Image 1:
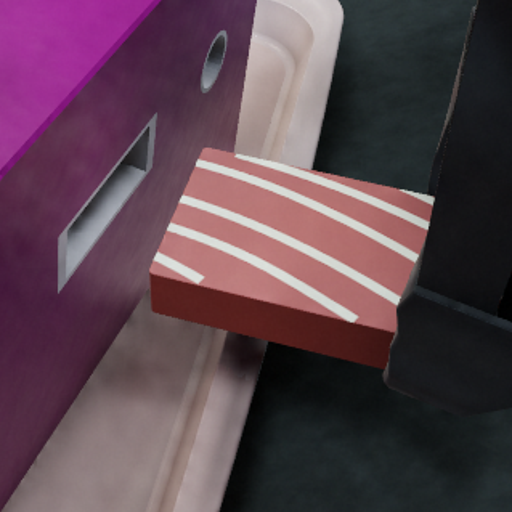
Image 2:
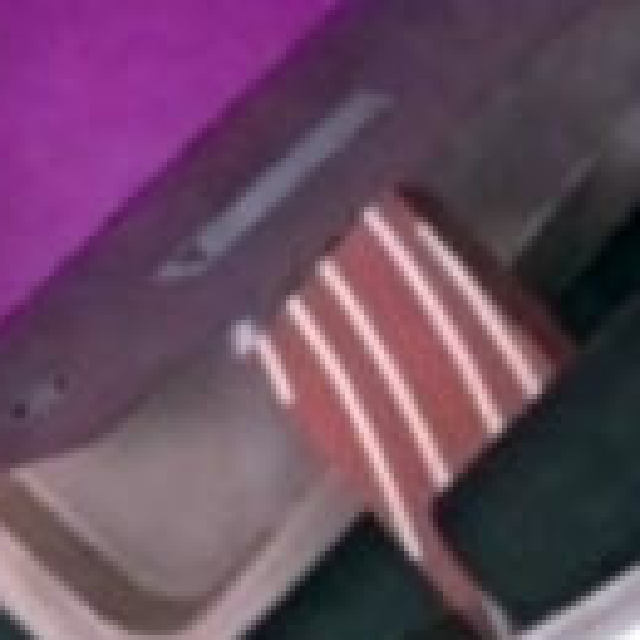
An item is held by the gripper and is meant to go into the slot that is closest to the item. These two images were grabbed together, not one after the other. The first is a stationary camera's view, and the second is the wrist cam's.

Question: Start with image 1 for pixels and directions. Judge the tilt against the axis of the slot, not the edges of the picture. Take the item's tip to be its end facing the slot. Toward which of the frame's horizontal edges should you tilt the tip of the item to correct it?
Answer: Toward the top edge
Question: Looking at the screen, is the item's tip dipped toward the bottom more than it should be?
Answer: Yes
